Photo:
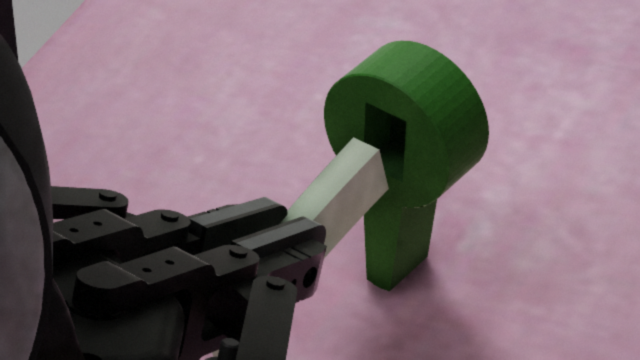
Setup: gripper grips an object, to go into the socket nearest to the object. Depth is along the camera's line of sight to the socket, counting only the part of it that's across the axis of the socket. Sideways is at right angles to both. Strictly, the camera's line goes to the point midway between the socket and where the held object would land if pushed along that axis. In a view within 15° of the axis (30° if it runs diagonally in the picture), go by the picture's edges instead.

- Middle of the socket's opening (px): (384, 142)
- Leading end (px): (371, 163)
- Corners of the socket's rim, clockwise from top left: (365, 102), (406, 121), (402, 182), (363, 162)
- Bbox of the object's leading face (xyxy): [353, 137, 388, 188]
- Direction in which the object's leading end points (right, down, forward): [0.59, -0.69, 0.42]
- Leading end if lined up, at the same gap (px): (367, 157)
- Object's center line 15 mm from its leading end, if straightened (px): (341, 188)
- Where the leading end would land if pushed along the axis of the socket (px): (388, 148)
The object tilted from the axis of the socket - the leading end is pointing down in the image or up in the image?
Up
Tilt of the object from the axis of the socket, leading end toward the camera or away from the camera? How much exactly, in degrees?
Toward, 12.9°
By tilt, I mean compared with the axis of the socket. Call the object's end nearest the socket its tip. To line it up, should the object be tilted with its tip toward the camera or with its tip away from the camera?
Tilt it 12.9° with its tip away from the camera.
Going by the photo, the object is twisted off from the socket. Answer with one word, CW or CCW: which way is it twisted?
CCW
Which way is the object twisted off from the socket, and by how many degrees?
Counterclockwise, 2.2°
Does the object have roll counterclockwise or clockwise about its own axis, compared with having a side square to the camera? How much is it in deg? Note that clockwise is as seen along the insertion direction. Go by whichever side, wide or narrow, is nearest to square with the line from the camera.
Counterclockwise, 31.5°
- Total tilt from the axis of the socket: 15.4°
